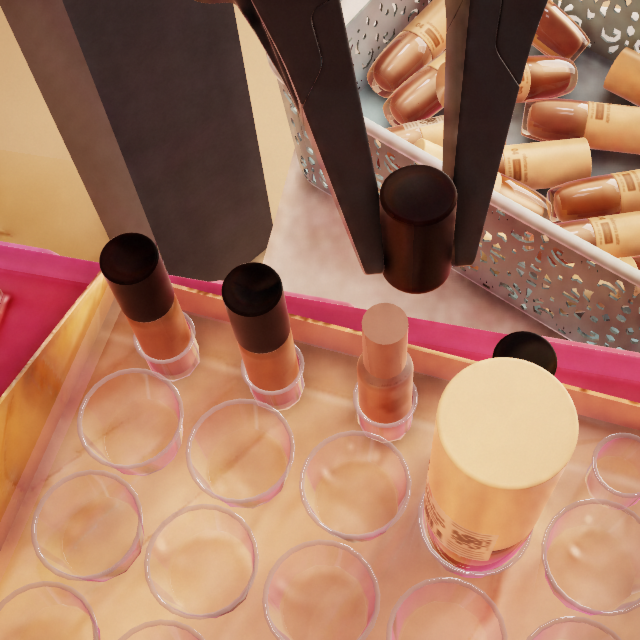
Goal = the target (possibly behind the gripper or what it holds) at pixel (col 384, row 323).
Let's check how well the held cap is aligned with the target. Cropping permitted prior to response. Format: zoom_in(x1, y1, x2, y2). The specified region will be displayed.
zoom_in(280, 140, 510, 370)
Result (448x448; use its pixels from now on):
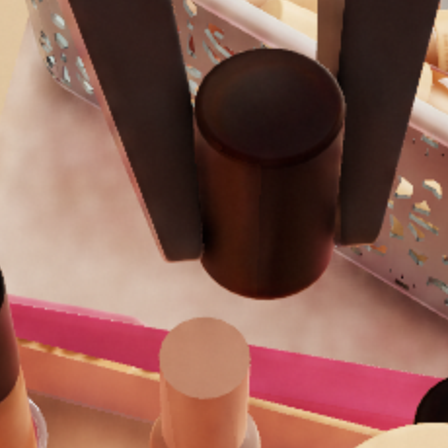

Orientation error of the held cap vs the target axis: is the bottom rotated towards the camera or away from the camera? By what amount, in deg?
Towards, 5°

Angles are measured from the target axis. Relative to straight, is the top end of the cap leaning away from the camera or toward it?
It leans 5 degrees away from the camera.
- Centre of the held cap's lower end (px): [264, 245]
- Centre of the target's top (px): [204, 357]
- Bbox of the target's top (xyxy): [158, 317, 250, 398]
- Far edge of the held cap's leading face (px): [266, 189]
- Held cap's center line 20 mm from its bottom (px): [270, 129]
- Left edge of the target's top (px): [158, 355]
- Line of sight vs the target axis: 26°
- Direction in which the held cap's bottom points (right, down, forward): [0.05, 0.52, 0.85]

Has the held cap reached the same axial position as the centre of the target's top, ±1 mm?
No
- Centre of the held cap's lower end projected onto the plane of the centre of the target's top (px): [256, 362]
